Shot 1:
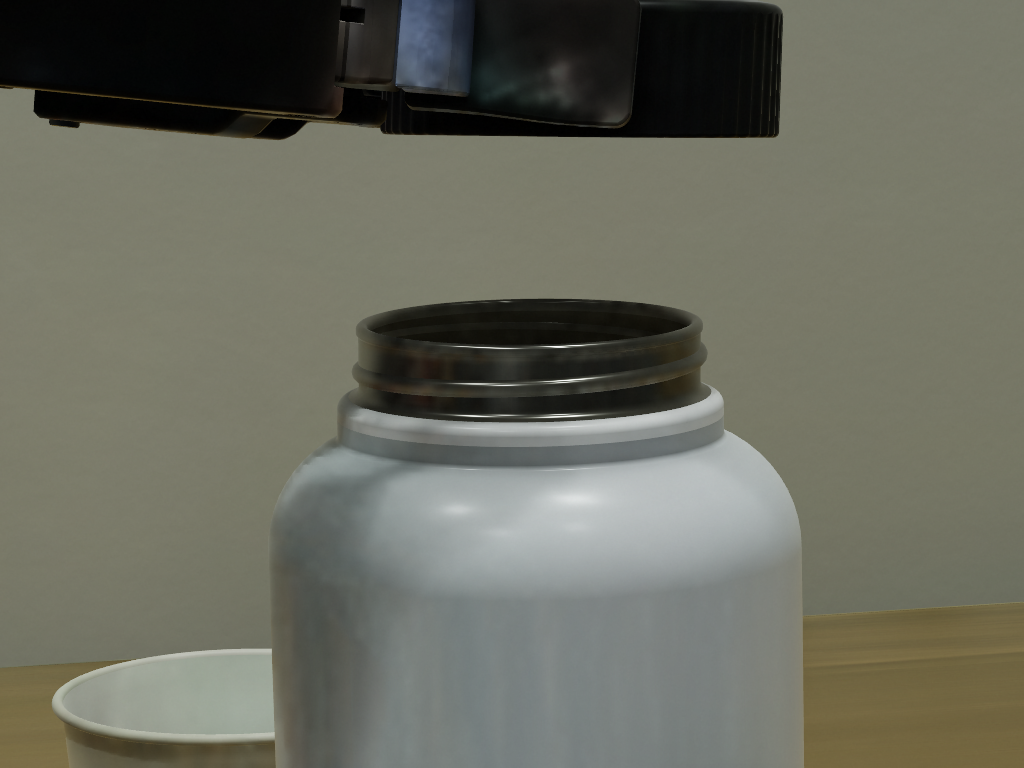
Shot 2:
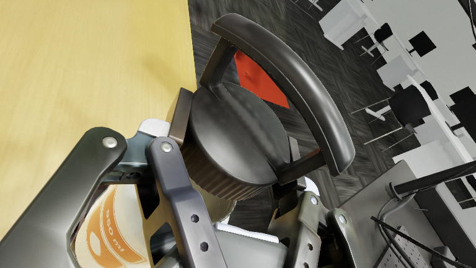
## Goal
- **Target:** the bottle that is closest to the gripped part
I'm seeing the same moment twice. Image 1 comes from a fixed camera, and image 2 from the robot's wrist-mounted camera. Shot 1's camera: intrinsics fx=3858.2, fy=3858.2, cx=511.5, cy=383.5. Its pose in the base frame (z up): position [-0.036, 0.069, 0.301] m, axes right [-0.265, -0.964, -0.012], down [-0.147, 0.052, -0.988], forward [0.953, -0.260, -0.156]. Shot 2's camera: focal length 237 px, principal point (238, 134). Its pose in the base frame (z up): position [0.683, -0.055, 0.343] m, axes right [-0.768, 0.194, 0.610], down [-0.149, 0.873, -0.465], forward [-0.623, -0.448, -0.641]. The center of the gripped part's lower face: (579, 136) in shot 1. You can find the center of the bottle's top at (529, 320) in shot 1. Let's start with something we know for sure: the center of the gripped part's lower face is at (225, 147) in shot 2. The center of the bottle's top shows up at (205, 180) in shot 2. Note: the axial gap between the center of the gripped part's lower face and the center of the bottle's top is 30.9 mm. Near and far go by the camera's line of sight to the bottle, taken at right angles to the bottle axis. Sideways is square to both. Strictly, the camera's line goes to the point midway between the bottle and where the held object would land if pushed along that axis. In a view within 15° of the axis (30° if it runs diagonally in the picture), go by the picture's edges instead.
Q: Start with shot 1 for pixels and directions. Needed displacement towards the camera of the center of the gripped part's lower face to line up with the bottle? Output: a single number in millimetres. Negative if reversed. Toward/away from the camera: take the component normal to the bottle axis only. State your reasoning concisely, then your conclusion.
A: Shot 1: leading end at (579, 136), bottle at (529, 320)
Shot 2: leading end at (225, 147), bottle at (205, 180)
Let g be the gap along the axis, d the offset away from shot 1's camera, and s the offset to the right in shot 1
s ≈ 8.9 mm
In shot 1 it looks 31.4 mm out along the axis: 0.99 g + 0.14 d = 31.4
In shot 2 it looks -10.4 mm across the axis (down is positive): -0.71 d - 0.71 s = -10.4
Solving: g = 30.9 mm, d = 5.7 mm
=> 5.7
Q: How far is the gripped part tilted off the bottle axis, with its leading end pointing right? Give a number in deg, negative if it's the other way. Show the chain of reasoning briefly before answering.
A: Leading end at (579, 136)
10 mm back along its center line: (580, 77)
If it were straight, that would be at (579, 77)
The difference has a component of 1.3 px right
At about 5.86 px/mm, that's 1.3 / 5.86 = 0.2 mm
Its rear end leans asin(0.2 / 10) = 1° that way, so its leading end points left
=> -1
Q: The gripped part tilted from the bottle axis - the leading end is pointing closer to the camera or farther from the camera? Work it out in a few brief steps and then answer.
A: If it were straight, the gripped part would be seen about 85° from end-on
It's seen about 90° from end-on
Its rear end leans 90 - 85 = 5° farther from the camera, so its leading end points closer to the camera
=> Closer
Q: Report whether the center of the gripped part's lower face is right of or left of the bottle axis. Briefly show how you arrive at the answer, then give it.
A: Leading end at (579, 136), bottle at (529, 320)
Gap along the axis ≈ 30.9 mm
Pushed straight on, it lands at (581, 315)
Its miss has a component of 51.9 px right
Scale that way ≈ 5.83 px/mm
Offset = 51.9 / 5.83 = 8.9 mm
=> Right
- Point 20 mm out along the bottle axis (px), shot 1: (527, 204)
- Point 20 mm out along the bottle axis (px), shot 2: (222, 169)
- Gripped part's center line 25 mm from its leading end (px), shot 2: (248, 125)
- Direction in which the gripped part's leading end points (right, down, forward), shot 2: [-0.54, 0.51, 0.67]
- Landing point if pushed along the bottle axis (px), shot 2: (200, 166)
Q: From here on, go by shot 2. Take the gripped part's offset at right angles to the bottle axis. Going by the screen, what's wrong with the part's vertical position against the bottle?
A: It's high
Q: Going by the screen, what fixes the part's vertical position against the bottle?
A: Bring it lower
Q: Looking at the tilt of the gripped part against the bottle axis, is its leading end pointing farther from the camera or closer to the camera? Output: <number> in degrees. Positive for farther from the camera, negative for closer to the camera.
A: 2
